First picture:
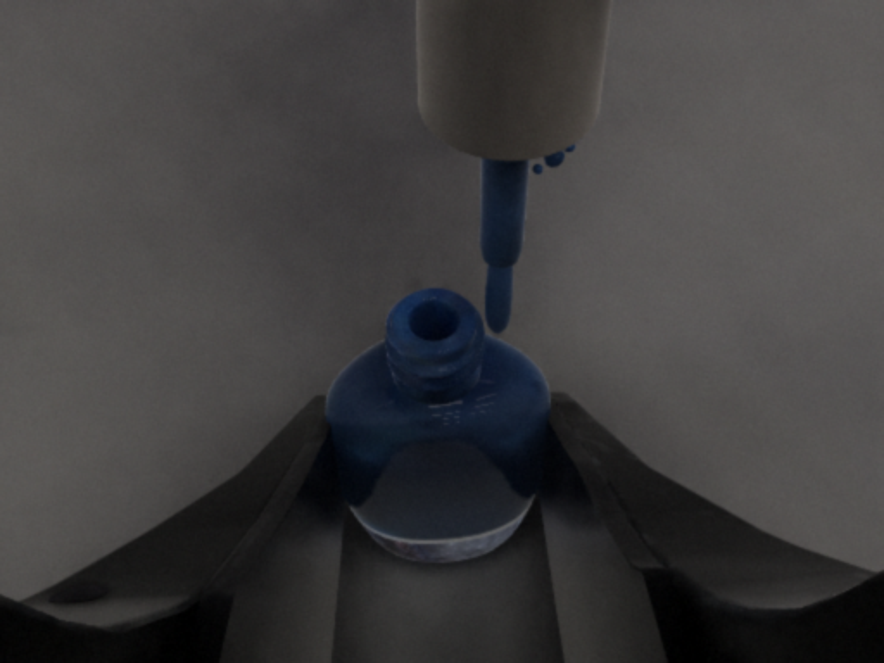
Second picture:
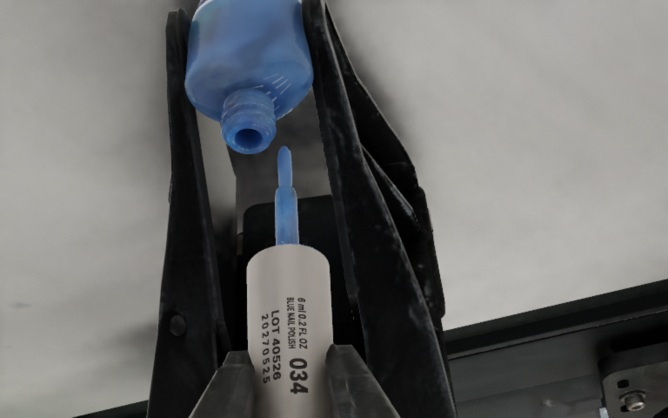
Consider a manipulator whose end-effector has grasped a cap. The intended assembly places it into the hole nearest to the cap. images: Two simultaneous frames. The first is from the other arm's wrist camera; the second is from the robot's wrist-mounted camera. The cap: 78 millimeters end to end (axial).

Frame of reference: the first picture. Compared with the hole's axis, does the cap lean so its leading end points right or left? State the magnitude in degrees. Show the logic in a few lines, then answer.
Leading end at (497, 329)
30 mm back along its center line: (506, 137)
If it were straight, that would be at (508, 142)
The difference has a component of 2.2 px left
At about 10.47 px/mm, that's 2.2 / 10.47 = 0.2 mm
Its back end leans asin(0.2 / 30) = 0° that way
Answer: 0°

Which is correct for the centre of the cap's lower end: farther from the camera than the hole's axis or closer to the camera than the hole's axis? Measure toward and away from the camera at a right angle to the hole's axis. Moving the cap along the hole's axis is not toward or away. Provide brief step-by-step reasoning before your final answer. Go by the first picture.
The first picture: leading end at (497, 329), hole at (433, 319)
The second picture: leading end at (284, 148), hole at (248, 138)
Let g be the gap along the axis, d the offset away from the first picture's camera, and s the offset to the right in the first picture
s ≈ 7.8 mm
In the first picture it looks -1.4 mm out along the axis: 0.6 g + 0.8 d - 0.05 s = -1.4
In the second picture it looks 2.1 mm out along the axis: 0.72 g - 0.69 d - 0.12 s = 2.1
Solving: g = 1.7 mm, d = -2.6 mm
Answer: Closer

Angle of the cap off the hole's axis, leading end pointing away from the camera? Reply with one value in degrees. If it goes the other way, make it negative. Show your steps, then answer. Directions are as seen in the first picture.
Leading end at (497, 329)
30 mm back along its center line: (506, 137)
If it were straight, that would be at (508, 142)
The difference has a component of 5.0 px farther from the camera
At about 7.14 px/mm, that's 5.0 / 7.14 = 0.7 mm
Its back end leans asin(0.7 / 30) = 1° that way, so its leading end points closer to the camera
Answer: -1

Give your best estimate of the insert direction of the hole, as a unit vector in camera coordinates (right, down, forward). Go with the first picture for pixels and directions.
[0.01, 0.59, 0.81]

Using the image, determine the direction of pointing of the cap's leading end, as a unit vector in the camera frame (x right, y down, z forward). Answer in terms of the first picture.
[0.02, 0.61, 0.79]

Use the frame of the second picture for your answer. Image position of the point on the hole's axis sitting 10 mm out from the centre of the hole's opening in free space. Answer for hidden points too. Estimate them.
(248, 171)

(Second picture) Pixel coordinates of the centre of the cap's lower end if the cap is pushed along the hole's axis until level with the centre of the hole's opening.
(283, 142)

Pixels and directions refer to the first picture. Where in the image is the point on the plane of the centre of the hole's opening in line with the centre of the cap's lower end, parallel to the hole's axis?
(496, 337)

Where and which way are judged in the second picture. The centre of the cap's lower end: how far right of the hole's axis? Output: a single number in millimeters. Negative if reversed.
8.1

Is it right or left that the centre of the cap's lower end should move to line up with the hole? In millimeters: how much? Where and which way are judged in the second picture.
8.1 mm left
